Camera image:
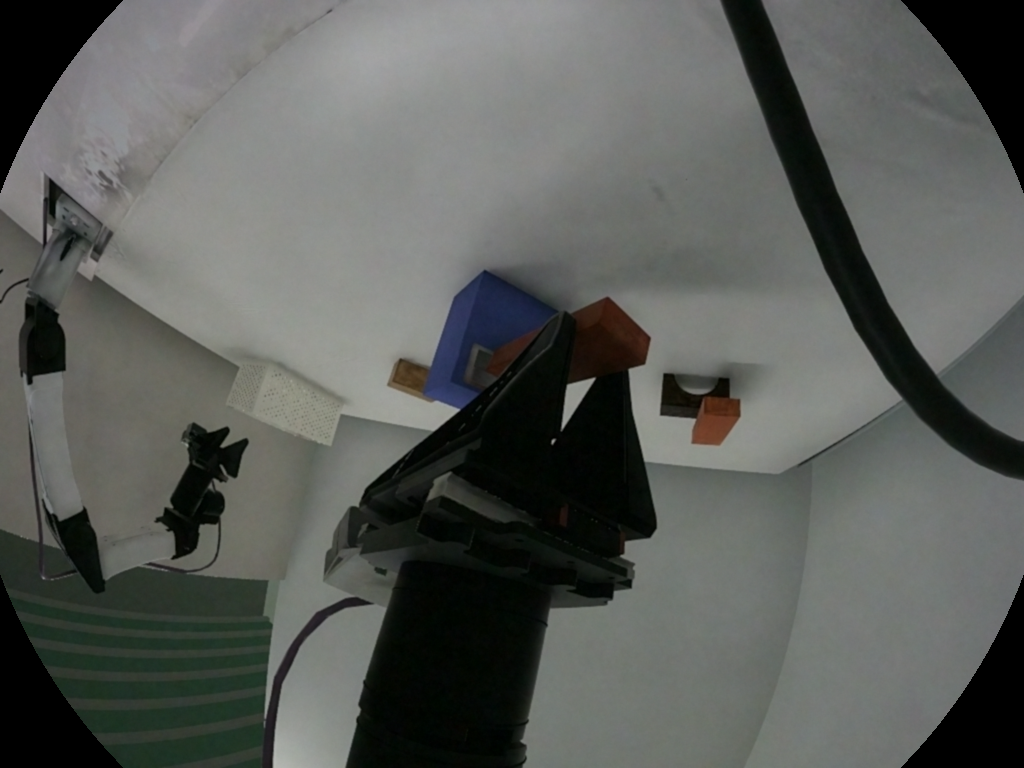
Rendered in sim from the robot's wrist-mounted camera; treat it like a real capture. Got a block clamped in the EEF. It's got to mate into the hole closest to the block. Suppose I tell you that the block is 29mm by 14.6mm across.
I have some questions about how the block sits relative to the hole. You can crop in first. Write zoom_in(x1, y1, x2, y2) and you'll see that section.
zoom_in(410, 250, 670, 510)
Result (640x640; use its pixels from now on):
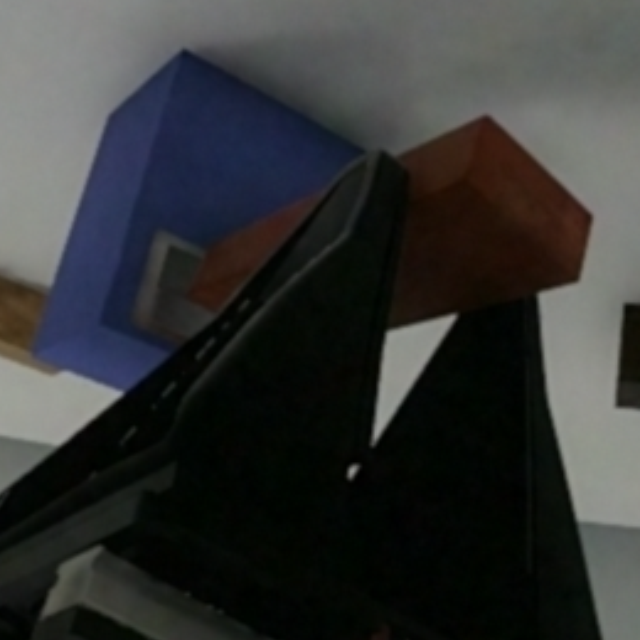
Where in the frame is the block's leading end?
(244, 302)
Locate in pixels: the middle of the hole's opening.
(220, 308)
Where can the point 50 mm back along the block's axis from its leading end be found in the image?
(384, 252)
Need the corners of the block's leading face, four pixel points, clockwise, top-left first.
(208, 243), (301, 309), (280, 360), (183, 296)
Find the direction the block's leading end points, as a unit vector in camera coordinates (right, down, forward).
[-0.54, 0.17, 0.83]
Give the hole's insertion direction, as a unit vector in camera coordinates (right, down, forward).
[-0.53, 0.18, 0.83]
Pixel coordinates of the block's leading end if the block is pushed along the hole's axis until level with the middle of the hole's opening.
(234, 306)
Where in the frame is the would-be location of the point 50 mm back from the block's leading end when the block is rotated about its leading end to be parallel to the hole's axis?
(383, 250)
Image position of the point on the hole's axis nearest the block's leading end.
(231, 304)
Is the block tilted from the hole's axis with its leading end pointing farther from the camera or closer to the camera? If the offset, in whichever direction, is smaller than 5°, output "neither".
neither
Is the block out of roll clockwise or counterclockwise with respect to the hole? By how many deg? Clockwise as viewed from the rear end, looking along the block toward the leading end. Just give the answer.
clockwise, 10°
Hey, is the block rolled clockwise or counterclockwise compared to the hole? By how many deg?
clockwise, 10°
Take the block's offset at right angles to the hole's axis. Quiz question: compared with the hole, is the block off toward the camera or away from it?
Away from it
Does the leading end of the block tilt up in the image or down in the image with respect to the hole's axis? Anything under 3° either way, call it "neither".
neither
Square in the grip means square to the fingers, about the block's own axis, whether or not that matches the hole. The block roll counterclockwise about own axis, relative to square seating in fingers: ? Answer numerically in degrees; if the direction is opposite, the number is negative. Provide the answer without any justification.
2
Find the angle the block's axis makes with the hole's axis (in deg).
1°
